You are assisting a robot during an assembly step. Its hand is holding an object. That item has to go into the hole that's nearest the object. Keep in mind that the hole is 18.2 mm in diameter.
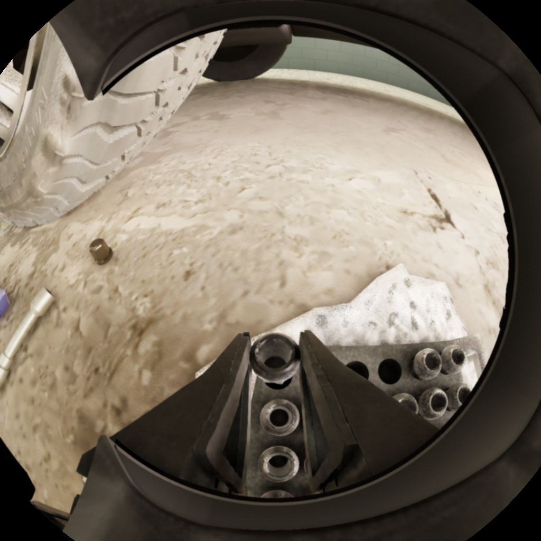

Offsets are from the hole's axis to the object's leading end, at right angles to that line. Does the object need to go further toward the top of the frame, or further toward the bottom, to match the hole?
Further toward the top
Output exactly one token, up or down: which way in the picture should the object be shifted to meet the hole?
up
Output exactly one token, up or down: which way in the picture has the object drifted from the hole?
down
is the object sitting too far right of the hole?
no
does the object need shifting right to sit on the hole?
yes
